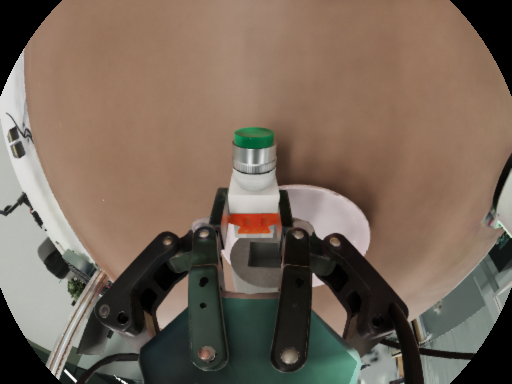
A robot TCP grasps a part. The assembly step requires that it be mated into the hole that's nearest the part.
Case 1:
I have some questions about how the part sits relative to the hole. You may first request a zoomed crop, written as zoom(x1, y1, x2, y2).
zoom(150, 110, 340, 300)
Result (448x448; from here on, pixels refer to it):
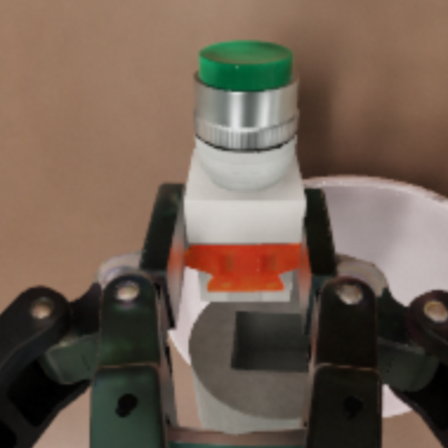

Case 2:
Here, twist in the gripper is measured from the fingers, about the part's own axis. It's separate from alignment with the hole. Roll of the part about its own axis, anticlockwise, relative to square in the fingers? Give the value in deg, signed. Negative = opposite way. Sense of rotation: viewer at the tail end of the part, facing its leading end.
1.2

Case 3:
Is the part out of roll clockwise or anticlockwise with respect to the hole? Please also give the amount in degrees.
4.7° anticlockwise

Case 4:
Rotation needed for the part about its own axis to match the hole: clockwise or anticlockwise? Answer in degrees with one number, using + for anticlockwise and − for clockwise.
-4.7
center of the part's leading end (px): (245, 291)
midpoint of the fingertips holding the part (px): (244, 214)
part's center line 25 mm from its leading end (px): (245, 235)
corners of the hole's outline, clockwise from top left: (236, 310), (321, 314), (325, 372), (230, 368)
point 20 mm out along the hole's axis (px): (281, 307)
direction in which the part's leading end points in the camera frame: [-0.01, 0.83, 0.56]
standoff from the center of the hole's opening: 28.9 mm
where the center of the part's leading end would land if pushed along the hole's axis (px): (244, 341)
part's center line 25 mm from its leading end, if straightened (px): (245, 234)
